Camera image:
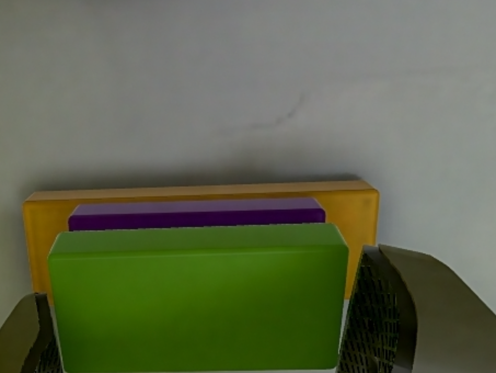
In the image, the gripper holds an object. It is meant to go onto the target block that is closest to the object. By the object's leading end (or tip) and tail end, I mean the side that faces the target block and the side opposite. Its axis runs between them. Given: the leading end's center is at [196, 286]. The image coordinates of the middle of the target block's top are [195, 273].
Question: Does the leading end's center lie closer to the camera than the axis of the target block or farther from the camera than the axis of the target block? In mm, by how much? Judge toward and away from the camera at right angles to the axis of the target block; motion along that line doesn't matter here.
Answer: 0.2 mm farther
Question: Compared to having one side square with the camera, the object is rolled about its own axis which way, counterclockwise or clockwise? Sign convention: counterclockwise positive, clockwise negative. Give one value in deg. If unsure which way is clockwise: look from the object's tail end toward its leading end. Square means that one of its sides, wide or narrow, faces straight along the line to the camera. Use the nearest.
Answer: -1
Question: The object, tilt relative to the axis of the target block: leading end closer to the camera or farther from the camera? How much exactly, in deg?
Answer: 7 deg closer
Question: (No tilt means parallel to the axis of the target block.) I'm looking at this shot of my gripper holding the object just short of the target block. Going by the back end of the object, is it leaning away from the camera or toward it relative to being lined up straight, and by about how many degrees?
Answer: Away from the camera, 7°
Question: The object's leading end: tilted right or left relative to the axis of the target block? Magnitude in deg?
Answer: 1 deg left
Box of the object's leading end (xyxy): [56, 220, 336, 344]
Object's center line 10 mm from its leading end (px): [196, 308]
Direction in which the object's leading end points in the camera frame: [0.05, -0.47, 0.88]
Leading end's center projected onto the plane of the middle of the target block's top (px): [196, 273]
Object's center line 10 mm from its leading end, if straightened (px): [196, 303]
